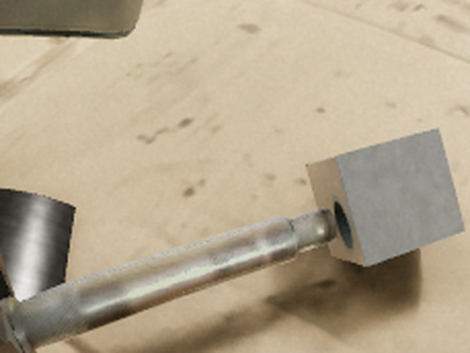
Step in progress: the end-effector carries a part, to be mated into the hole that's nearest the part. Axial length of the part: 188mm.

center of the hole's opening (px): (343, 225)
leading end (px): (332, 223)
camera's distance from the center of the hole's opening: 20.0 cm
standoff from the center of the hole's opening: 3.6 mm
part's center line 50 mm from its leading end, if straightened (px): (200, 267)
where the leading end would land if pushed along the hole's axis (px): (341, 221)
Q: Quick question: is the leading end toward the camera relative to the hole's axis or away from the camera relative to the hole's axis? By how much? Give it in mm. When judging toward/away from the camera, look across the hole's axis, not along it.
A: Can't tell exactly from this view: somewhere between 2.0 mm toward and 10.0 mm away. A closer look or another angle would help.
